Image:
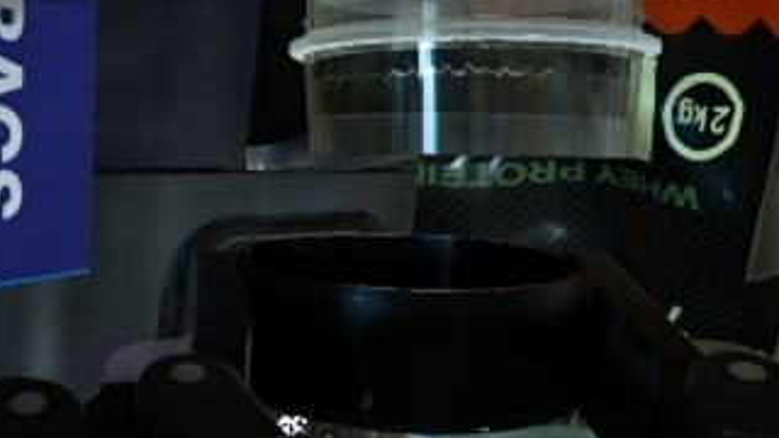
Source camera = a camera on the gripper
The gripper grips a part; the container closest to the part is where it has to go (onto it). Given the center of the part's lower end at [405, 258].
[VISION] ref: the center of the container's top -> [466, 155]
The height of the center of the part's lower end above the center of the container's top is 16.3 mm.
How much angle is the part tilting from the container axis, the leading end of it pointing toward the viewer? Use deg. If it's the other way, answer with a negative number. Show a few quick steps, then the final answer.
If it were straight, the part would be seen about 96° from end-on
It's seen about 99° from end-on
Its tail end leans 99 - 96 = 3° away from the viewer, so its leading end points toward the viewer
Answer: 3
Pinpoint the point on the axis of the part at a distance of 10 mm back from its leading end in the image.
[404, 321]
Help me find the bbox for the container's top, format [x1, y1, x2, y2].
[310, 152, 633, 158]
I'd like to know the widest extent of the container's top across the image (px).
323
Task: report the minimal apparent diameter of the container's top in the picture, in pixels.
1
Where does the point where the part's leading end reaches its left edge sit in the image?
[234, 251]
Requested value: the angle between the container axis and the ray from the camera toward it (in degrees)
90
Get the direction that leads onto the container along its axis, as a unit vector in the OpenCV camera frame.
[0.02, -1.00, 0.02]
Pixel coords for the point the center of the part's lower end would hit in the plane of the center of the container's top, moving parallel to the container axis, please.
[406, 154]
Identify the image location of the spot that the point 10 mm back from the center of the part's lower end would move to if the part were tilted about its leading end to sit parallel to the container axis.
[404, 321]
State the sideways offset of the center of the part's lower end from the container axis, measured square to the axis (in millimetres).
9.1
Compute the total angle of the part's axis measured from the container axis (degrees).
4
